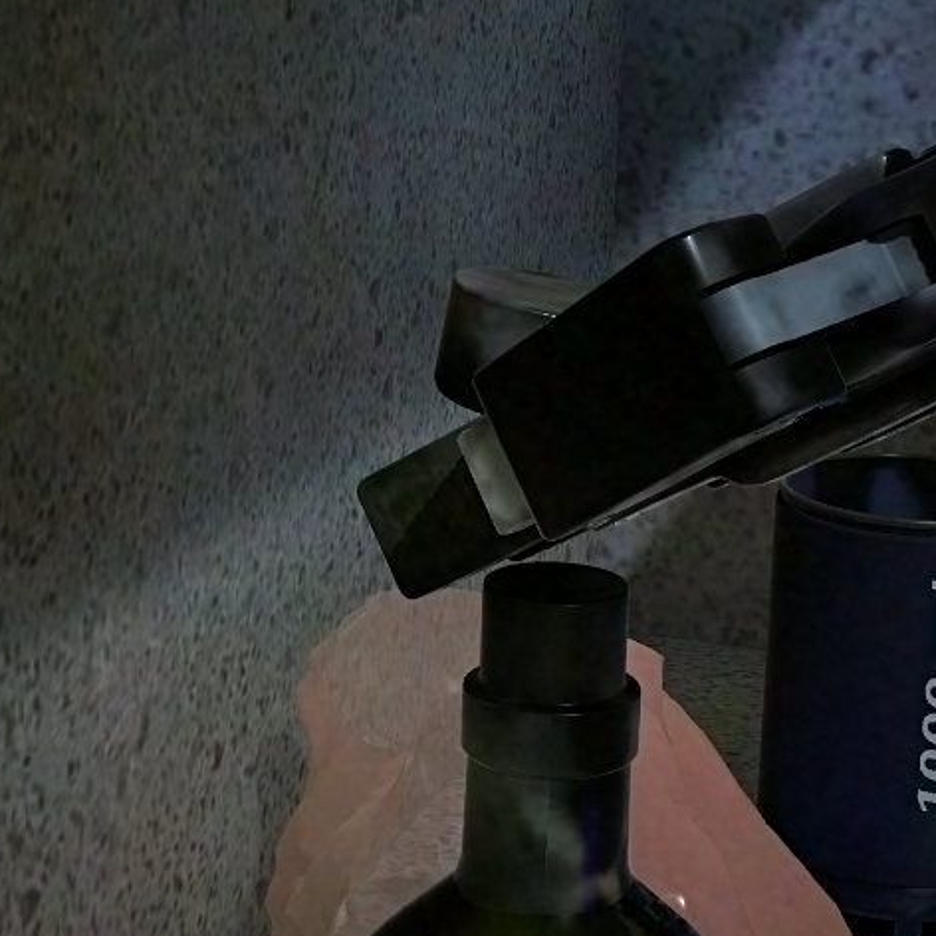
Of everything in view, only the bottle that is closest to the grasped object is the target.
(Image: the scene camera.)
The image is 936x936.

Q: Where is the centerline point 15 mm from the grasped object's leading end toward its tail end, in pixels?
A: (539, 315)

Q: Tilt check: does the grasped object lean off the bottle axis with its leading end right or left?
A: left

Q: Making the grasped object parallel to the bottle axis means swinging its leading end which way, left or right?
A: right

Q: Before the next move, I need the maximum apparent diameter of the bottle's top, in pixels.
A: 148 px

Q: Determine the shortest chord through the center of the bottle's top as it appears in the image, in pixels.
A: 43 px

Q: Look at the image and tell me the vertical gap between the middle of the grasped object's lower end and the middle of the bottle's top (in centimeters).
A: 3.00 cm

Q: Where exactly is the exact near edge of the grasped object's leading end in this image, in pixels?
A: (519, 425)

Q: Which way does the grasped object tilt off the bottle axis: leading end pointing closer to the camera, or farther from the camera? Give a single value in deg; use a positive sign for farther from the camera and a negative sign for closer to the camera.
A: 2

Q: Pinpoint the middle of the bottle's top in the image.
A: (556, 581)

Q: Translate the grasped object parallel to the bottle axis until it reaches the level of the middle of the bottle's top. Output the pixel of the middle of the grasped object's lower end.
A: (514, 575)

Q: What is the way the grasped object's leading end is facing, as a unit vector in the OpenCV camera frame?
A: [-0.19, 0.94, 0.28]

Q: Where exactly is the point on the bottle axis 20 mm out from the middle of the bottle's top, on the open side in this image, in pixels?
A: (561, 465)

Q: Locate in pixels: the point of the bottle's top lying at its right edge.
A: (631, 584)

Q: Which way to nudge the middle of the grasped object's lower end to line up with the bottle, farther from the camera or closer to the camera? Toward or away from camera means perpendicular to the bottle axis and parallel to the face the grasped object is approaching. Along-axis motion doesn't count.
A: closer

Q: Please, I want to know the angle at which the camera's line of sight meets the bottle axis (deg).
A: 73 degrees

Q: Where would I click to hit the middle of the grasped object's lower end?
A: (521, 401)

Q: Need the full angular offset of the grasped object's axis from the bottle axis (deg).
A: 10 degrees
